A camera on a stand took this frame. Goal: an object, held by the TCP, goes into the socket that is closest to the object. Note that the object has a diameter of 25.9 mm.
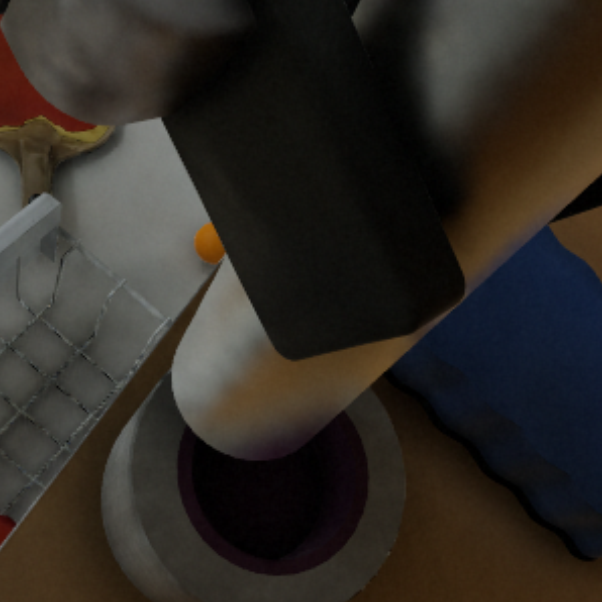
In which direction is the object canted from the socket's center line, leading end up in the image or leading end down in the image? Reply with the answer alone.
Down
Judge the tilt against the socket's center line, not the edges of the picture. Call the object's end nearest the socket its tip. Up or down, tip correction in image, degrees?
Up 9°
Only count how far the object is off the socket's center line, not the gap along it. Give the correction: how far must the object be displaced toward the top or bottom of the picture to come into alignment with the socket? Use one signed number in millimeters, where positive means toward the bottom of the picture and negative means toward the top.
+11 mm
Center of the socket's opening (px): (277, 470)
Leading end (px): (247, 387)
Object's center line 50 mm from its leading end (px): (391, 202)
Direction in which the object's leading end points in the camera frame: [-0.37, 0.44, 0.82]
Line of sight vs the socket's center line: 22 deg
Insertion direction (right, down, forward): [-0.36, 0.30, 0.88]
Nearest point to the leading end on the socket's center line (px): (298, 459)
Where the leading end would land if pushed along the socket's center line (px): (230, 403)
